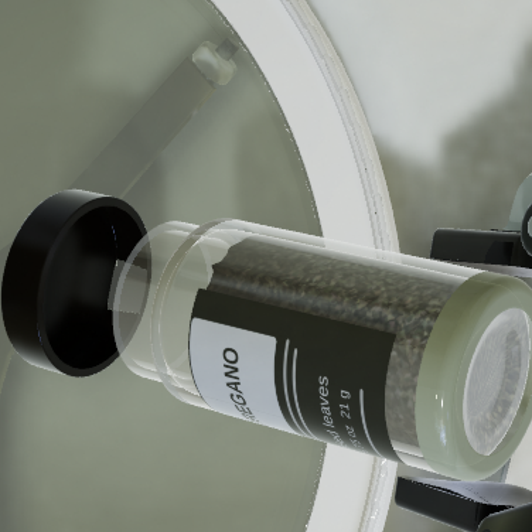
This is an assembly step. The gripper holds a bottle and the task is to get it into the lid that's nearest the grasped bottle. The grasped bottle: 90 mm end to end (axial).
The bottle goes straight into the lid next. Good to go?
No. Tilt the bottle's back end 3° farther from the camera, pivoting on its leading end. Move the bottle 0.11 cm down in the image and 0.29 cm farther from the camera. Then slide it straight in.
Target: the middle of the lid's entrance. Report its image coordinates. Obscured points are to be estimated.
(96,287)
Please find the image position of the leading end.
(164,300)
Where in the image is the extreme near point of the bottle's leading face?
(116,287)
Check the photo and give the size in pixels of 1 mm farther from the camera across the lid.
2.5
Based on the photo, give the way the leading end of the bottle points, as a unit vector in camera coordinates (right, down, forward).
[-0.80, -0.20, 0.56]
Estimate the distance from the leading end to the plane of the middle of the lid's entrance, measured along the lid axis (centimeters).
2.21
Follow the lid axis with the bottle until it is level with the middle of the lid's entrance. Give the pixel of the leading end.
(91,281)
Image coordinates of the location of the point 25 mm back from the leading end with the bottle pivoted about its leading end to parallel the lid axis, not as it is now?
(252,322)
